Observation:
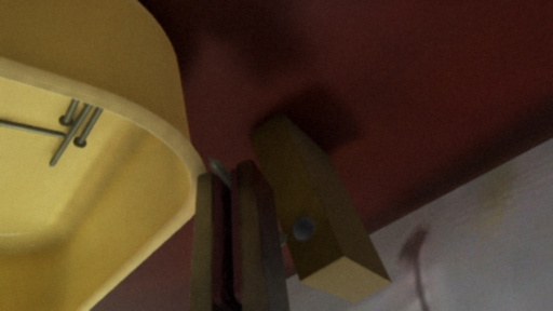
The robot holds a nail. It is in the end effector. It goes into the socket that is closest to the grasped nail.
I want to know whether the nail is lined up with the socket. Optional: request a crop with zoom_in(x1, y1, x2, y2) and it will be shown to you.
zoom_in(220, 190, 330, 300)
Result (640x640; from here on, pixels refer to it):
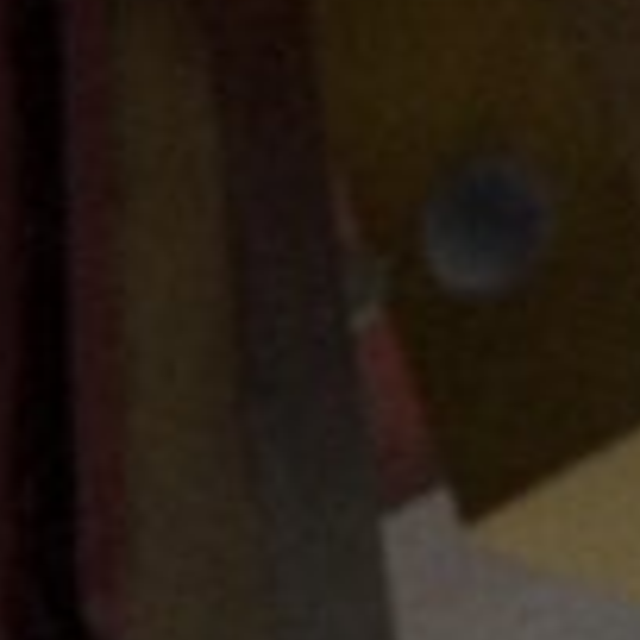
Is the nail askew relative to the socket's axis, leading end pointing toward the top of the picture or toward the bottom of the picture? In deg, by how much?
Unclear from this view: probably between 3 deg up and 29 deg down. A closer look or another angle would help.
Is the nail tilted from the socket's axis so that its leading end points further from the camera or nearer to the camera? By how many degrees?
Can't tell exactly from this view: somewhere between 16 deg nearer and 16 deg further. A closer look or another angle would help.
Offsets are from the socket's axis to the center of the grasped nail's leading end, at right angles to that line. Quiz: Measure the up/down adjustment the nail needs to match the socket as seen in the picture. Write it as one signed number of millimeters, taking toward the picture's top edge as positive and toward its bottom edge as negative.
+8 mm
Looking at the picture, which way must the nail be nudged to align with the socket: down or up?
Up
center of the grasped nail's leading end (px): [346, 285]
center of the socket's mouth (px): [481, 224]
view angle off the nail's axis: 30 deg
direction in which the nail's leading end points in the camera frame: [0.34, 0.53, 0.77]
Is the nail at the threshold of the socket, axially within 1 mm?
no
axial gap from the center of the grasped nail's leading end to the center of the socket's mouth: 13 mm
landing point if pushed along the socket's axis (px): [442, 332]
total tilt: 14 deg
